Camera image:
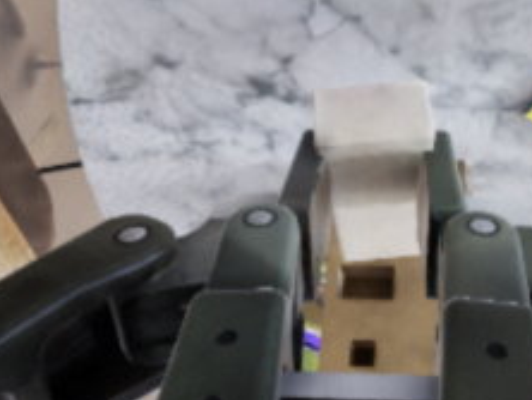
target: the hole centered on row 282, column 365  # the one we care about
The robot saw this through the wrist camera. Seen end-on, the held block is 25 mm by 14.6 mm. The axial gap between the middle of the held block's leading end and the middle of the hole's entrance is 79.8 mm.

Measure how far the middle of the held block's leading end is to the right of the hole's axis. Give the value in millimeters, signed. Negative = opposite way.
9
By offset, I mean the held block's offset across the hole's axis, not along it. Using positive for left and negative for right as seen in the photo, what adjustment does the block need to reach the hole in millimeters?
+9 mm
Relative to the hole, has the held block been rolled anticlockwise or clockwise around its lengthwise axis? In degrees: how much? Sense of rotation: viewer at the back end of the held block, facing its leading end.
8 degrees anticlockwise
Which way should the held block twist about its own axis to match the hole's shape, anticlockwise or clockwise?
clockwise
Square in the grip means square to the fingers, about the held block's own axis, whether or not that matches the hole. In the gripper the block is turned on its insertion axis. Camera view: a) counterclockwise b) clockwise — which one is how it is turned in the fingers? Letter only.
a
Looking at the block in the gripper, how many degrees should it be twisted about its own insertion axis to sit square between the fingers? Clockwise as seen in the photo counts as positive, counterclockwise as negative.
7°
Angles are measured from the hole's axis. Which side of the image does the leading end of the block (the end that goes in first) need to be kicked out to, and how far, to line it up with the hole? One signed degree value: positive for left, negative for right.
-2°
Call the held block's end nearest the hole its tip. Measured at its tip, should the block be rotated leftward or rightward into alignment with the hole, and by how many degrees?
Rightward, 2°
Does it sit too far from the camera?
No.
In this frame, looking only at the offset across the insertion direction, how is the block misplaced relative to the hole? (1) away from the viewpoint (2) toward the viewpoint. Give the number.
2
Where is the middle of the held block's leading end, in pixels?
(380, 237)
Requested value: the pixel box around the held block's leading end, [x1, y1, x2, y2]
[340, 213, 421, 262]
